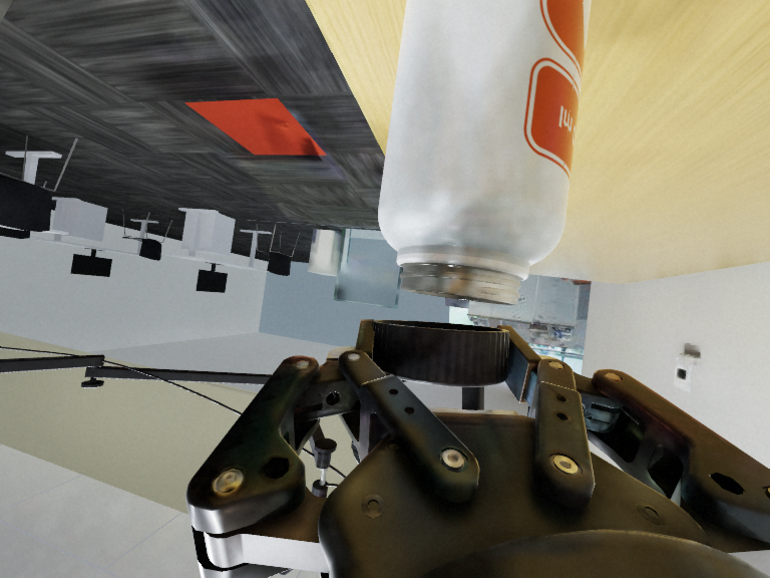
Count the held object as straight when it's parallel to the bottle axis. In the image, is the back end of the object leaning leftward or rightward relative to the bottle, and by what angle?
Rightward, 4.5°

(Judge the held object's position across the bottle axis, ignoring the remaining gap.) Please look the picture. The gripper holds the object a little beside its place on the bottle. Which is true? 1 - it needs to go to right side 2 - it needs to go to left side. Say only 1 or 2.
1

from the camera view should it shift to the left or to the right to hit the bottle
to the right
